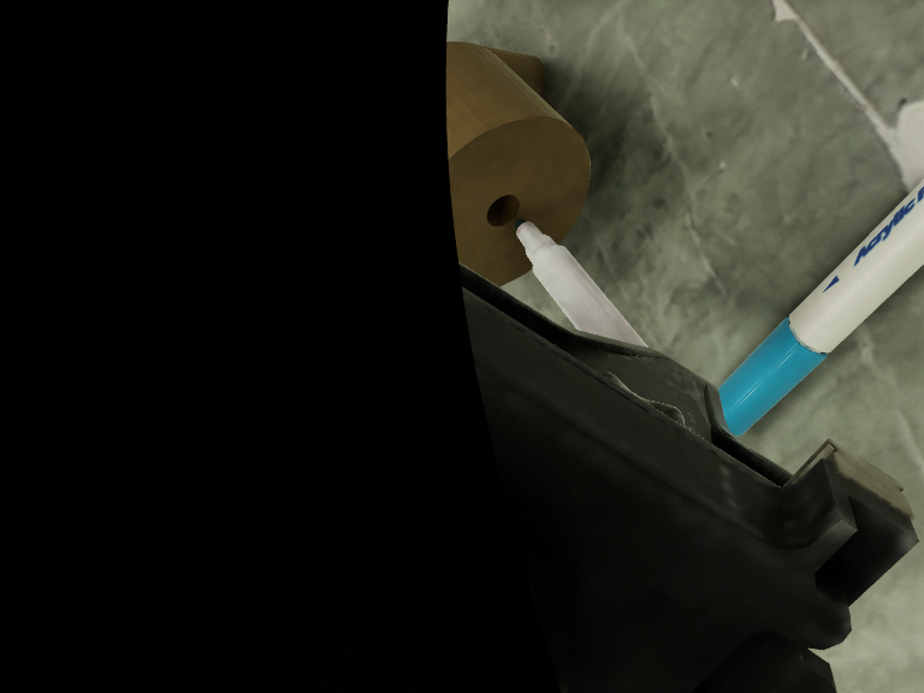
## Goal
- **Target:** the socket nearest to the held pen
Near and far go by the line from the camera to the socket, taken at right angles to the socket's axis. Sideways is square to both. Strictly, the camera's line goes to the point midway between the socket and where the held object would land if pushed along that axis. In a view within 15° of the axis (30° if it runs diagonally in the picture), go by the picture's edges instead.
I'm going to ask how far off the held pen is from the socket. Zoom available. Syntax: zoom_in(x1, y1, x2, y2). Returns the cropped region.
zoom_in(430, 160, 590, 320)
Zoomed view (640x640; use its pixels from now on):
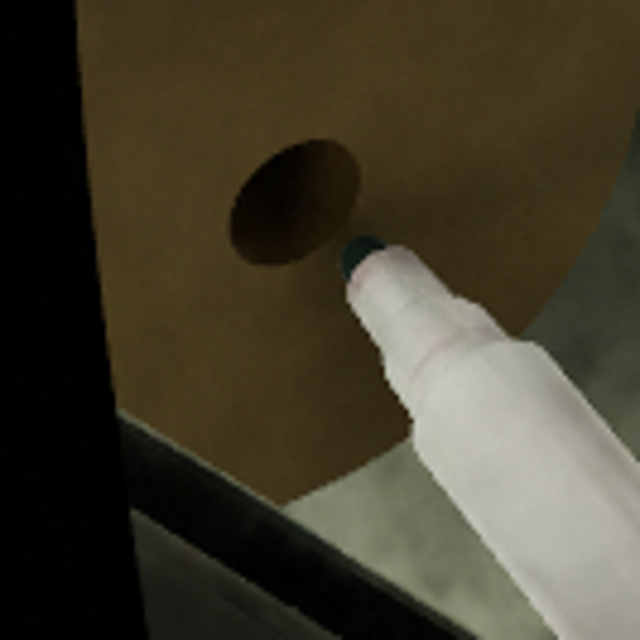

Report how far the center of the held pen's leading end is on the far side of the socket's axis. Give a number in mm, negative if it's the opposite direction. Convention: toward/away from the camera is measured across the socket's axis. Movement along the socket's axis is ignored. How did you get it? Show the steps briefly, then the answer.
Leading end at [354, 245], socket at [294, 203]
Gap along the axis ≈ 0.5 mm
Pushed straight in, it lands at [350, 240]
Its miss has a component of 64.4 px further from the camera
Scale that way ≈ 11.26 px/mm
Offset = 64.4 / 11.26 = 5.7 mm
Answer: 5.7

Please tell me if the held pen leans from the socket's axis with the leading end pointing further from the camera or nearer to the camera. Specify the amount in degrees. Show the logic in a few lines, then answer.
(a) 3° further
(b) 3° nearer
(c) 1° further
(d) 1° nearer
If it were straight, the held pen would be seen about 50° from end-on
It's seen about 47° from end-on
Its rear end leans 50 - 47 = 3° nearer to the camera, so its leading end points further from the camera
Answer: a

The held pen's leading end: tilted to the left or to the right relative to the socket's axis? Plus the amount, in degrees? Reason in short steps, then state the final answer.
Leading end at [354, 245]
30 mm back along its center line: [609, 564]
If it were straight, that would be at [635, 557]
The difference has a component of 23.3 px to the left
At about 18.57 px/mm, that's 23.3 / 18.57 = 1.3 mm
Its rear end leans asin(1.3 / 30) = 2° that way, so its leading end points to the right
Answer: Right, 2°
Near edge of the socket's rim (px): [260, 165]
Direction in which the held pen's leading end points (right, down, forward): [-0.43, -0.65, 0.62]
